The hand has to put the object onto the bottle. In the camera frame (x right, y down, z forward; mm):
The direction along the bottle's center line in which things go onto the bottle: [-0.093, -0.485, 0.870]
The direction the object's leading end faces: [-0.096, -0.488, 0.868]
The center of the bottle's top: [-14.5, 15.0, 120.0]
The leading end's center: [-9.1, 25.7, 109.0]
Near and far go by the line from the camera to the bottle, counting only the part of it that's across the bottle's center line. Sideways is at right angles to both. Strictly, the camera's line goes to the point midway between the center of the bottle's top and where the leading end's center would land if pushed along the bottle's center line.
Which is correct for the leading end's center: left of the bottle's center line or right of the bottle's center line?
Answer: Right

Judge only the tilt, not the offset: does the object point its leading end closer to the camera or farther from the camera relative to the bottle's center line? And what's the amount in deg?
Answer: 0 degrees

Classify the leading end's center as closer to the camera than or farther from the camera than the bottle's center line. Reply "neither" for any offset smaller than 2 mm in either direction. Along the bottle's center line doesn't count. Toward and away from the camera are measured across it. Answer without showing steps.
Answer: Farther
